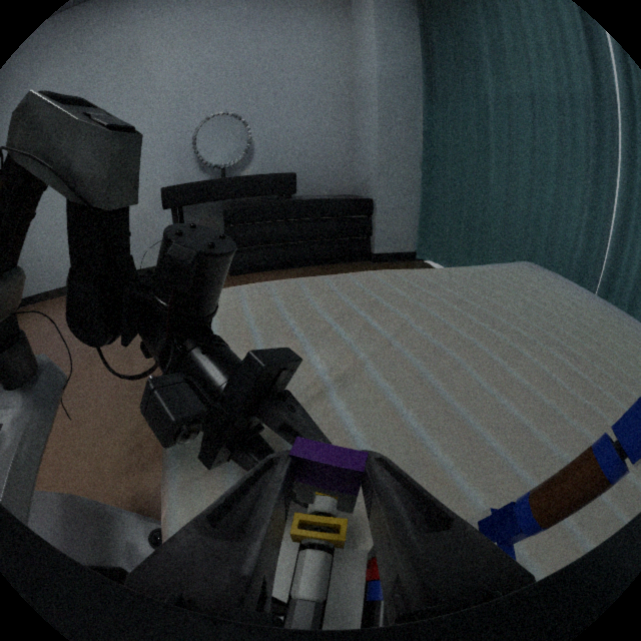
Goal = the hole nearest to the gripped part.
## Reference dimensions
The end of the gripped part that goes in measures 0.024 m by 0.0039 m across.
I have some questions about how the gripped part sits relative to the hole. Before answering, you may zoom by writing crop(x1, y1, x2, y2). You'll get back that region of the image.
crop(220, 420, 370, 570)
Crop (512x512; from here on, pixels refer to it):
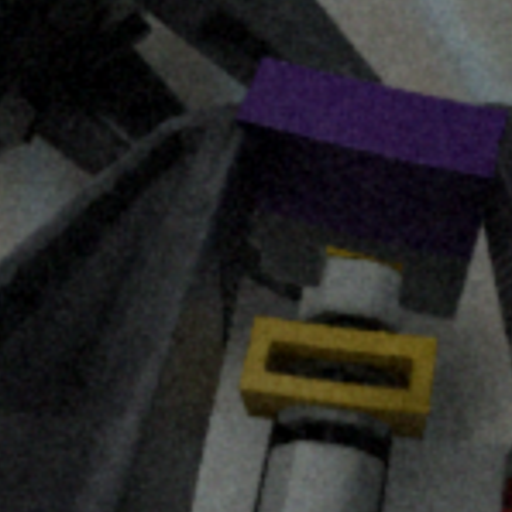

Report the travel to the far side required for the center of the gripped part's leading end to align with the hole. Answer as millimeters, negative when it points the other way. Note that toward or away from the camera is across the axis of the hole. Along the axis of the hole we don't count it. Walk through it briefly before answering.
Bottom at x=360, y=294, hole at x=339, y=366
Gap along the axis ≈ 50.5 mm
Pushed straight in, it lands at x=355, y=403
Its miss has a component of 37.0 px to the near side
Scale that way ≈ 5.15 px/mm
Offset = 37.0 / 5.15 = 7.2 mm
Answer: 7.2

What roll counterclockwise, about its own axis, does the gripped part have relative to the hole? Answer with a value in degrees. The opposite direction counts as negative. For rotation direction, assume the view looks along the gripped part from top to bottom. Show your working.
Across its bottom, its midline runs from x=274, y=271 to x=449, y=314
Matched to the hole, that would run from x=271, y=282 to x=450, y=303
So it's rolled about 8° clockwise
Answer: -8

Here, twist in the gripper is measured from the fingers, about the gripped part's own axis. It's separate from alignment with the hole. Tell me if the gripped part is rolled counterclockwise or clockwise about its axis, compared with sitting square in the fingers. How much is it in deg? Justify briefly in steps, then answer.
Across its bottom, its midline runs from x=274, y=271 to x=449, y=314
Square in the fingers, that would run from x=269, y=291 to x=451, y=294
So it's rolled about 15° clockwise
Answer: Clockwise, 15 degrees

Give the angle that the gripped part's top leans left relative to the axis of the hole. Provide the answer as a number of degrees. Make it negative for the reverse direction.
-1

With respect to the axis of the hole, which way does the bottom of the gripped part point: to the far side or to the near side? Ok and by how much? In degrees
0 degrees
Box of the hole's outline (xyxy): [264, 340, 414, 390]
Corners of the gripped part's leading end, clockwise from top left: x=277, y=263, x=451, y=305, x=446, y=323, x=271, y=280
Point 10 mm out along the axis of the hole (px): x=339, y=347
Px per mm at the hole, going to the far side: 5.1
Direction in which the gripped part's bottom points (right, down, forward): [-0.01, 0.88, 0.48]
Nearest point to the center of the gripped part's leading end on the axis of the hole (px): x=338, y=246
